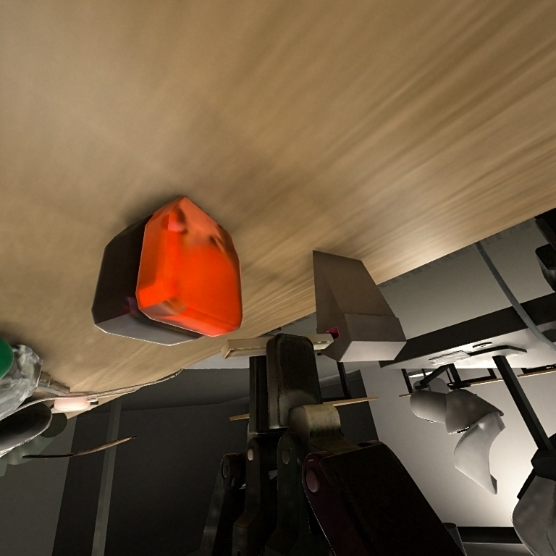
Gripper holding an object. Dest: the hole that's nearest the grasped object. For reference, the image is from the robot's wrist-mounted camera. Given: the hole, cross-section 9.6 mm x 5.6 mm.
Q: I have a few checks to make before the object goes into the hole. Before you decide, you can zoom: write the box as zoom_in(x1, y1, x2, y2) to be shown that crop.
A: zoom_in(260, 290, 360, 390)
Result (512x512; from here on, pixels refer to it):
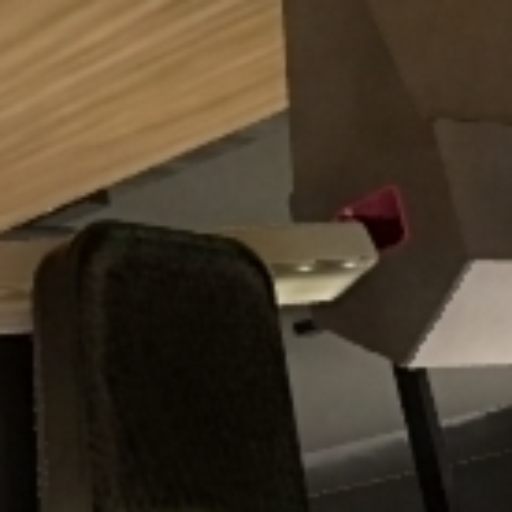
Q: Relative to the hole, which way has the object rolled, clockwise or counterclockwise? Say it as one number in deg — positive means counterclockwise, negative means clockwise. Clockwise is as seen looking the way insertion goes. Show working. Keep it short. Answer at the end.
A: Across its leading end, its midline runs from (337, 239) to (357, 281)
Matched to the hole, that would run from (340, 237) to (353, 283)
So it's rolled about 13° counterclockwise
Final answer: +13
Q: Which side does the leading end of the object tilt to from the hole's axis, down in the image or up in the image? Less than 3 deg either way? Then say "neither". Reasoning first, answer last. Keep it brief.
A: Leading end at (347, 260)
30 mm back along its center line: (114, 279)
If it were straight, that would be at (102, 257)
The difference has a component of 21.4 px down in the image
At about 10.97 px/mm, that's 21.4 / 10.97 = 2.0 mm
Its back end leans asin(2.0 / 30) = 4° that way, so its leading end points up in the image
Final answer: up
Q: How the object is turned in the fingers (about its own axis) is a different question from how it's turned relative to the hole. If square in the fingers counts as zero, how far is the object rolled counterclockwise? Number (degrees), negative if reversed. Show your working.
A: Across its leading end, its midline runs from (337, 239) to (357, 281)
Square in the fingers, that would run from (340, 237) to (354, 283)
So it's rolled about 12° counterclockwise
Final answer: +12
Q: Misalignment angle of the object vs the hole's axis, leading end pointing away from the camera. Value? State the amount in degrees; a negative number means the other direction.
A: +4
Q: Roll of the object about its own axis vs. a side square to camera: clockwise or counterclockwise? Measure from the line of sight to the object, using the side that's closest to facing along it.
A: counterclockwise
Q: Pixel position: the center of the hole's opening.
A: (370, 227)
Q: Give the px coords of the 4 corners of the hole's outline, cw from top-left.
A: (336, 215), (393, 187), (406, 239), (347, 265)
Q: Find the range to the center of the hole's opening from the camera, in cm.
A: 15.5 cm
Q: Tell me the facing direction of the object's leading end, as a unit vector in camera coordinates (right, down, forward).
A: [0.82, 0.07, 0.56]
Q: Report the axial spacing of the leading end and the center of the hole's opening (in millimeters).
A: 3.3 mm
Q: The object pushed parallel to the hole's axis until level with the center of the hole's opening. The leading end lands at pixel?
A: (370, 260)
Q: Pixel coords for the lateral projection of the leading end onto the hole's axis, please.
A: (346, 226)
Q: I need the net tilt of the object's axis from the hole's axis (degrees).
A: 5 deg
